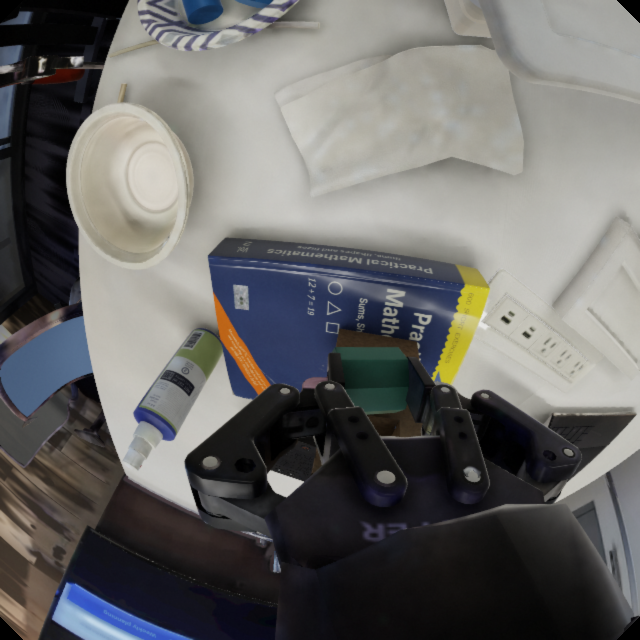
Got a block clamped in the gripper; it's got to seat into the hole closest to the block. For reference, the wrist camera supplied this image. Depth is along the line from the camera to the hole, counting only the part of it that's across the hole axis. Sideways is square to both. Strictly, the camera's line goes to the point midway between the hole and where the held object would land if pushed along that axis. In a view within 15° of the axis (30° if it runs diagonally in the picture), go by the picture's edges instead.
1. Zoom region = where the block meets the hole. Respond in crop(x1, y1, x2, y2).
crop(280, 310, 470, 500)
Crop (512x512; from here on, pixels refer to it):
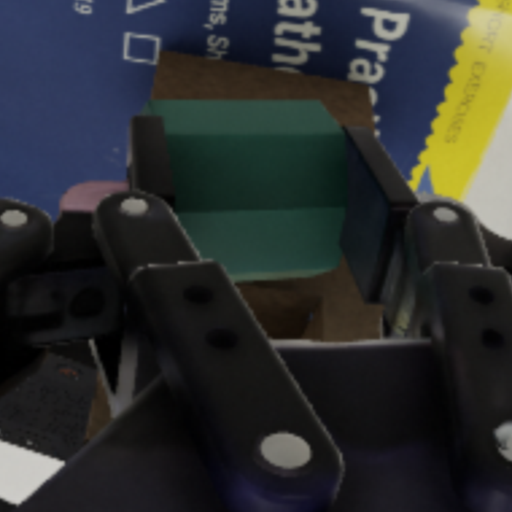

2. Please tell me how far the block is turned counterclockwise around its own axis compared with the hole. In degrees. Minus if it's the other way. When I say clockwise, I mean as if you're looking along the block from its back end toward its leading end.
+15

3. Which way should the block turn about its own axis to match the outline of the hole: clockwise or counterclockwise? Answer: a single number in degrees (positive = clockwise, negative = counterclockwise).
+15

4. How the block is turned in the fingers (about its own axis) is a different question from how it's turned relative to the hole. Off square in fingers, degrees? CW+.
-8°

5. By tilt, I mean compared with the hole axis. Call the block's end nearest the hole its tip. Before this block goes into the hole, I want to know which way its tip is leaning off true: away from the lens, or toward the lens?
Toward the lens

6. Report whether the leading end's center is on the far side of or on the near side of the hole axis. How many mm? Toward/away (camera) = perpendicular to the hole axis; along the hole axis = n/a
15.2 mm to the far side

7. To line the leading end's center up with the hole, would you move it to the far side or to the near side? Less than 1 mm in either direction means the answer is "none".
near side

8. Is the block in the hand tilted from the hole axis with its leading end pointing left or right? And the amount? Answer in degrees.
6° right

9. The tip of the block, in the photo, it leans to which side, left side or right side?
right
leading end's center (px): (220,261)
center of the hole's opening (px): (234,352)
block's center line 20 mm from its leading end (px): (234,188)
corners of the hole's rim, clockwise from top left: (154,270), (322,295), (322,440), (131,414)
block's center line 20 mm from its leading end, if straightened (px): (238,205)
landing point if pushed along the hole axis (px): (211,289)
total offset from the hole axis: 18.4 mm
